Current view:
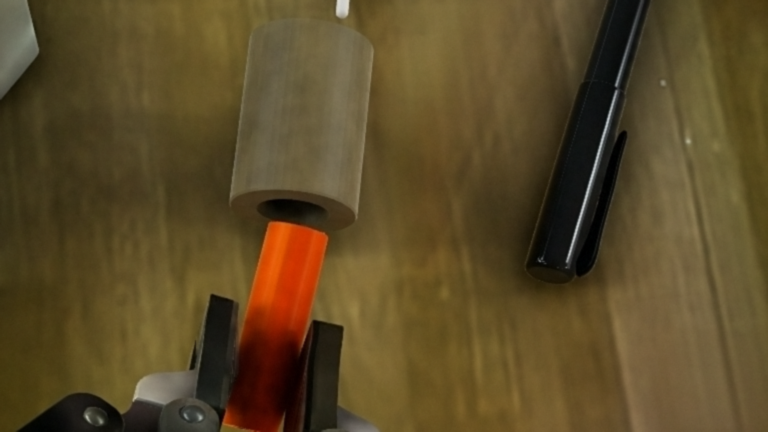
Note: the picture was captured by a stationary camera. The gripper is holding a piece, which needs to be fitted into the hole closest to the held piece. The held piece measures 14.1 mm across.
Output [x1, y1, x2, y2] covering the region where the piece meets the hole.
[160, 90, 500, 430]
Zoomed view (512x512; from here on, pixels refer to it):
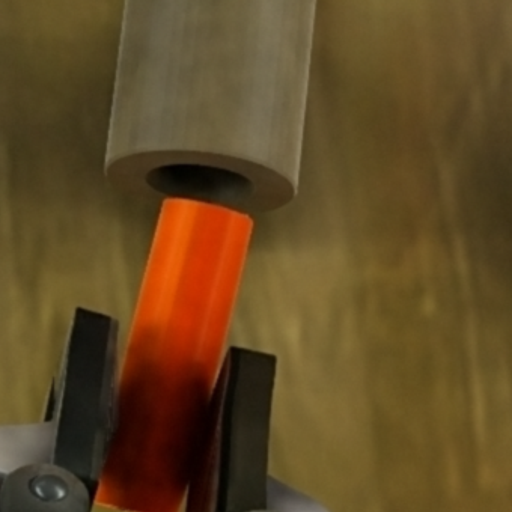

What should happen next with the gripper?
Tilt the piece's tail end 7° to the right and 10° toward the viewer, pivoting on its leading end. Shift the piece 2 mm to the left and 3 mm away from the viewer. Then guide it straight in.

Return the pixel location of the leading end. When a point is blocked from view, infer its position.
[208, 210]

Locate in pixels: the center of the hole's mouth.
[200, 183]

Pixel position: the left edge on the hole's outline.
[144, 177]

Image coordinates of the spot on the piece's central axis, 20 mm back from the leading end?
[177, 337]

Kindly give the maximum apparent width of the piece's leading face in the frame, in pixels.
92

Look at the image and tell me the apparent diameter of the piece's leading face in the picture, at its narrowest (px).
13

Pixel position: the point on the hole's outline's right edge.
[255, 189]

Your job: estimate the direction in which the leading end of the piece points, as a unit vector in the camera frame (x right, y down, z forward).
[0.23, -0.96, 0.16]

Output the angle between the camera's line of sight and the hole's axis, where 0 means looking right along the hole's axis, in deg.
71

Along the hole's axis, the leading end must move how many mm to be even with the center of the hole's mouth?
5 mm

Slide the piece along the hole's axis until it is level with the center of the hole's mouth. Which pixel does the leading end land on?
[212, 178]

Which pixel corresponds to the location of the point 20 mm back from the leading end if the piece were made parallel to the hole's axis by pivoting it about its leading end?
[195, 336]
